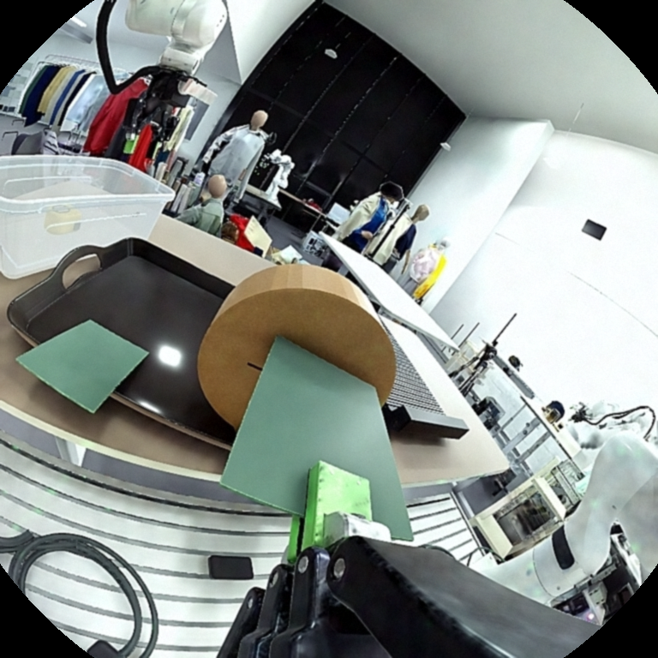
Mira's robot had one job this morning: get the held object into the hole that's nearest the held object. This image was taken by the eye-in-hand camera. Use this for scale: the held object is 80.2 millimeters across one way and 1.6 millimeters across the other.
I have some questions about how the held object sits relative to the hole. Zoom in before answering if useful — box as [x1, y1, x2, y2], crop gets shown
[210, 240, 510, 540]
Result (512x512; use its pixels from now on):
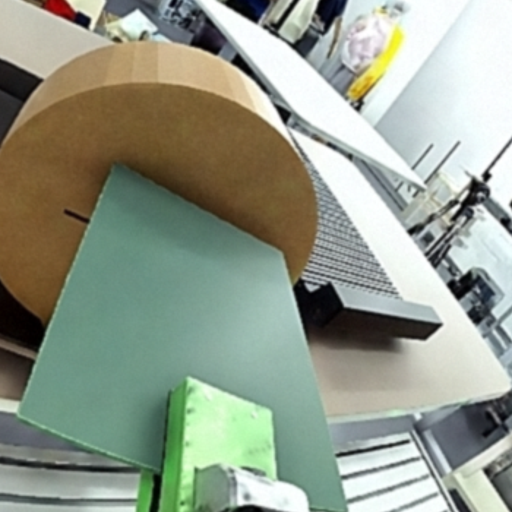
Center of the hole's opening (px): [148, 247]
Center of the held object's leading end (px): [201, 210]
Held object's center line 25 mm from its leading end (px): [202, 243]
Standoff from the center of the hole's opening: 5.9 mm
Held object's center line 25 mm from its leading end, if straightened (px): [207, 251]
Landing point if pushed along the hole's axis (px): [200, 202]

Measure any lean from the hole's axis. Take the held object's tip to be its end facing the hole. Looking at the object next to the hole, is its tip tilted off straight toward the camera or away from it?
Its tip is tilted off away from the camera.

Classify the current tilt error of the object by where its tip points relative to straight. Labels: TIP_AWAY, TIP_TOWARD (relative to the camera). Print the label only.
TIP_AWAY

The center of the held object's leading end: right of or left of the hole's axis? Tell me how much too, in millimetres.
23.5 mm right

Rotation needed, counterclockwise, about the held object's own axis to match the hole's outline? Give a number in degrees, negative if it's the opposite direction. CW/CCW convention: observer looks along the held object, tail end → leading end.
-0.1

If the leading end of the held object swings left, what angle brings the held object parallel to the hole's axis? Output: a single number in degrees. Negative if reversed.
4.5

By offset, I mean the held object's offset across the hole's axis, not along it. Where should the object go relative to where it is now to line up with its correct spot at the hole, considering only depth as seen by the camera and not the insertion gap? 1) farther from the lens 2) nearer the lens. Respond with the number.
1

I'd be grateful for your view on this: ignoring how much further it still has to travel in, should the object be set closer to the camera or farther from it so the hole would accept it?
farther
